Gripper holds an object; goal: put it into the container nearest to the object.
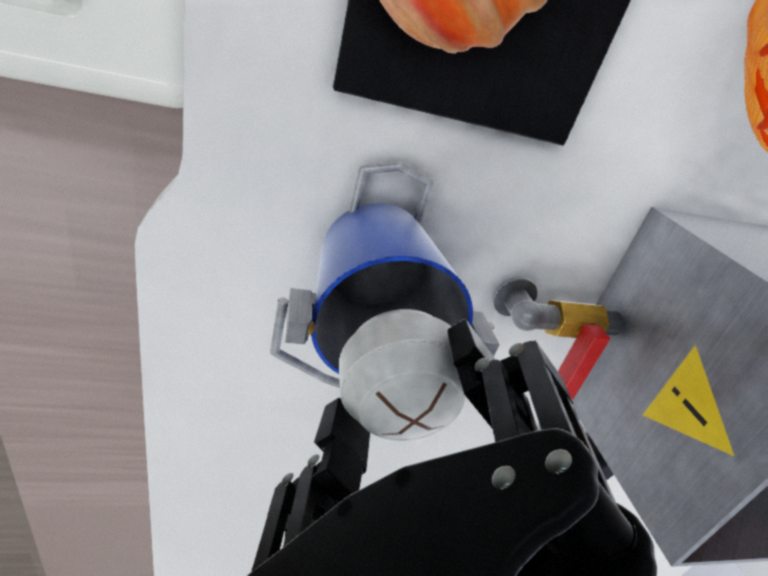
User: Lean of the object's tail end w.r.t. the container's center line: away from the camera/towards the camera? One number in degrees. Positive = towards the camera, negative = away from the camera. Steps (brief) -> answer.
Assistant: If it were straight, the object would be seen about 43° from end-on
It's seen about 44° from end-on
Its tail end leans 44 - 43 = 1° away from the camera, so its leading end points towards the camera
=> -1
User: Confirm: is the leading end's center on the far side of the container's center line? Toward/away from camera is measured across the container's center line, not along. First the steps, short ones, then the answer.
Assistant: Leading end at [398, 346], container at [393, 327]
Gap along the axis ≈ 14.4 mm
Pushed straight in, it lands at [392, 322]
Its miss has a component of 5.2 px towards the camera
Scale that way ≈ 1.92 px/mm
Offset = 5.2 / 1.92 = 2.7 mm
=> No
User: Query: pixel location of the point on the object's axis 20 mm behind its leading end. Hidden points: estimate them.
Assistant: [407, 387]
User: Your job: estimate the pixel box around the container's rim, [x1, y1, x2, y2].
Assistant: [316, 261, 468, 382]
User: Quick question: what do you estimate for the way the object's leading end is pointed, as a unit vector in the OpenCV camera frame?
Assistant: [-0.12, -0.59, 0.80]
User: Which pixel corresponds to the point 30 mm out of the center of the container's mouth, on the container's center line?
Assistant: [407, 382]
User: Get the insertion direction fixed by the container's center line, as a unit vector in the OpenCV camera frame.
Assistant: [-0.14, -0.56, 0.82]
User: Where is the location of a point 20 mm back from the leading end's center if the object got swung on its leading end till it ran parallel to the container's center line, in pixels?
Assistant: [408, 385]
